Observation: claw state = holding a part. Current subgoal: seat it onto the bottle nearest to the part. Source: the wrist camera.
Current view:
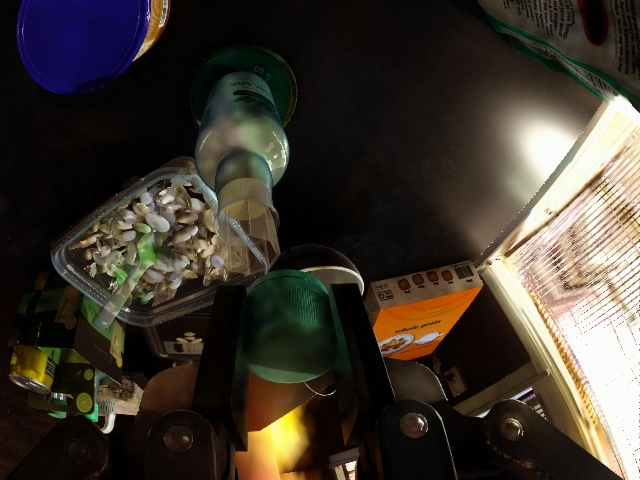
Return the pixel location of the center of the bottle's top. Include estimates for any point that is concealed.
(249, 255)
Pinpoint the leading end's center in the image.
(287, 302)
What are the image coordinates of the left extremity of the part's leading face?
(246, 305)
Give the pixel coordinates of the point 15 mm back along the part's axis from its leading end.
(288, 340)
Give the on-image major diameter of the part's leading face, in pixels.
83
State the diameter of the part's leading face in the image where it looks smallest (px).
61
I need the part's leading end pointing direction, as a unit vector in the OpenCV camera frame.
[-0.11, -0.51, 0.86]
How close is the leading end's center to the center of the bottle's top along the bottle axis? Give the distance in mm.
19 mm
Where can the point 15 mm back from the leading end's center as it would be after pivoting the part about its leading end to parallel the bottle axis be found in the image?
(296, 347)
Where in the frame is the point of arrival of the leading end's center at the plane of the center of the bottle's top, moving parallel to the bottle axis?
(277, 255)
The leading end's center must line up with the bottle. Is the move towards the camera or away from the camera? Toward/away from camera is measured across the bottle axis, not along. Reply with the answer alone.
towards
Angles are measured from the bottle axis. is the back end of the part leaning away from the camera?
no
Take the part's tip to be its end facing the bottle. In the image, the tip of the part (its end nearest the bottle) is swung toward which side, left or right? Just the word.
right
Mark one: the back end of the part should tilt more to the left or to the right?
right
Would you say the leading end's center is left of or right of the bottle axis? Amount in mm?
9 mm right
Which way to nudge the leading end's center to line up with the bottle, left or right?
left
